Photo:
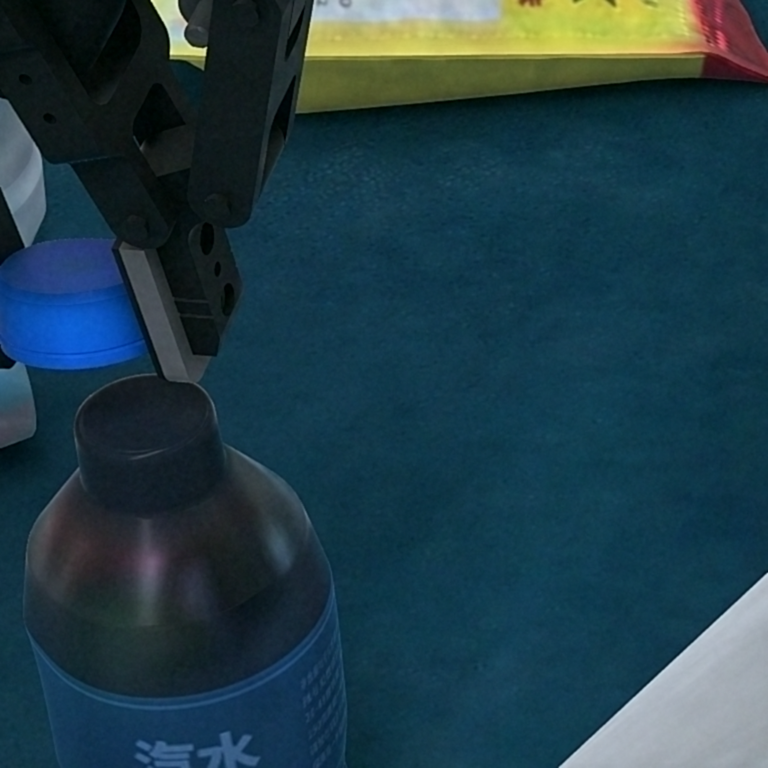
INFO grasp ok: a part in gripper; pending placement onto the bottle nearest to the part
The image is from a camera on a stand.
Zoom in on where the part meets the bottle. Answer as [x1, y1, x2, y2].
[0, 200, 330, 530]
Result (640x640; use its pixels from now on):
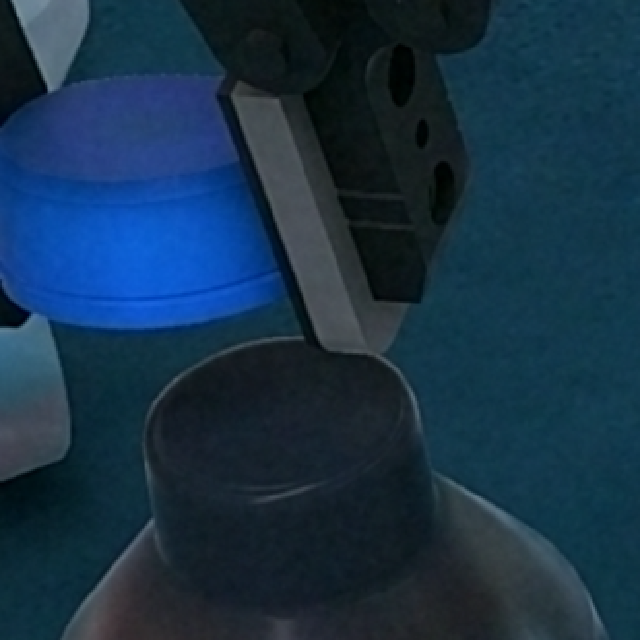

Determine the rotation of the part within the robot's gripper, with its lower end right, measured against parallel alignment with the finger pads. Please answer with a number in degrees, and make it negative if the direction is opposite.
0

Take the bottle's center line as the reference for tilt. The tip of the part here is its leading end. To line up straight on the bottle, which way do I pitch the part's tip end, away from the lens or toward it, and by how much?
Away from the lens, 13°

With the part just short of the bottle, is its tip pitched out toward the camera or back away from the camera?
Out toward the camera

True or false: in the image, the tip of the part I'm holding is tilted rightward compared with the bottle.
False

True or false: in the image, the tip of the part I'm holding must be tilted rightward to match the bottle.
True

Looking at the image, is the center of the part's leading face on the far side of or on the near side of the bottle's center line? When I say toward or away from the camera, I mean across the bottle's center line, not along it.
far side
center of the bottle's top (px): (276, 411)
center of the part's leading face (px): (172, 261)
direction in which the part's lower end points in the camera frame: [0.08, 0.91, 0.40]
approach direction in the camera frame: [0.09, 0.79, 0.61]
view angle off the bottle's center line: 53°
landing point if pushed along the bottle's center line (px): (195, 381)
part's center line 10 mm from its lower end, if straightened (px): (156, 180)
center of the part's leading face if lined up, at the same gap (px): (254, 290)
